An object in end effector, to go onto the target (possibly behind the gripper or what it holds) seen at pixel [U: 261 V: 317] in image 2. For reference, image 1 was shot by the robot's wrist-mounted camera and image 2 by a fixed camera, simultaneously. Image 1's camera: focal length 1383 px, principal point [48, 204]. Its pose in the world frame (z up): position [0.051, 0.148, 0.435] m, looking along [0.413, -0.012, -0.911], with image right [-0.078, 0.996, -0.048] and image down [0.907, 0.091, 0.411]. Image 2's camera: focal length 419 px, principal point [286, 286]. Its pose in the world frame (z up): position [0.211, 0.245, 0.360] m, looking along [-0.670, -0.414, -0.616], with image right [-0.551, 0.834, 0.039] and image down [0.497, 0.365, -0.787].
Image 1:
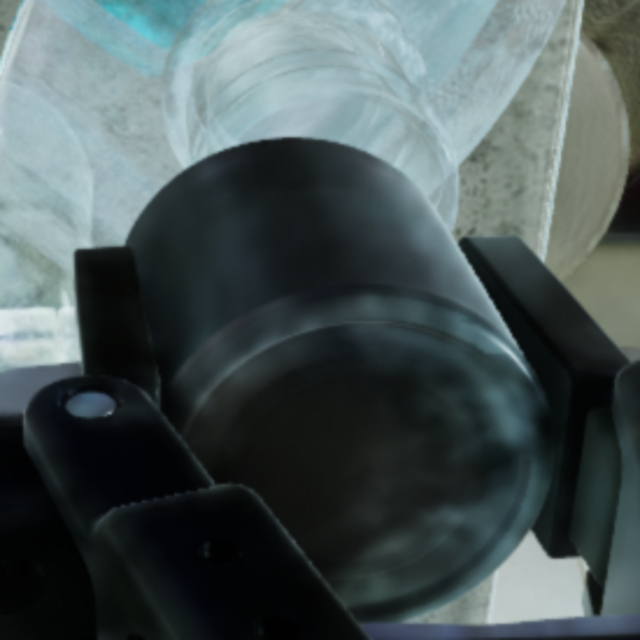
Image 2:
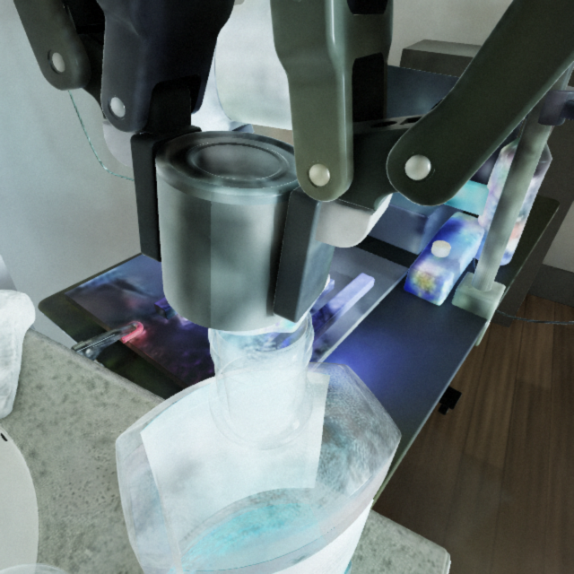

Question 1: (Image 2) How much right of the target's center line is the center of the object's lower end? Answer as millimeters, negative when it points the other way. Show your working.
Leading end at [233, 285], target at [261, 317]
Gap along the axis ≈ 14.1 mm
Pushed straight on, it lands at [235, 318]
Its miss has a component of 26.1 px left
Scale that way ≈ 2.96 px/mm
Offset = 26.1 / 2.96 = 8.8 mm
=> -8.8
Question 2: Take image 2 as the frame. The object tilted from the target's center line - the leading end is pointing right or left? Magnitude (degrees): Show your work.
Leading end at [233, 285]
30 mm back along its center line: [236, 199]
If it were straight, that would be at [229, 198]
The difference has a component of 7.4 px right
At about 3.69 px/mm, that's 7.4 / 3.69 = 2.0 mm
Its rear end leans asin(2.0 / 30) = 4° that way, so its leading end points left
=> Left, 4 degrees
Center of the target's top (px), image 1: [328, 208]
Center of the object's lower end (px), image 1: [283, 288]
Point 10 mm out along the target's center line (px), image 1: [339, 240]
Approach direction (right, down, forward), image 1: [0.05, -0.41, 0.91]
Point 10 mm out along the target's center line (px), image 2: [261, 294]
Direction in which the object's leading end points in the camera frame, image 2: [-0.11, 0.78, 0.62]
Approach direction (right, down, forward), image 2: [-0.04, 0.79, 0.62]
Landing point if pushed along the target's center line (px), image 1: [272, 240]
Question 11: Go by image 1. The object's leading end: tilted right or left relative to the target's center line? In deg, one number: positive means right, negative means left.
-4
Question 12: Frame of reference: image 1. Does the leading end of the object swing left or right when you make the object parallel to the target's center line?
Right
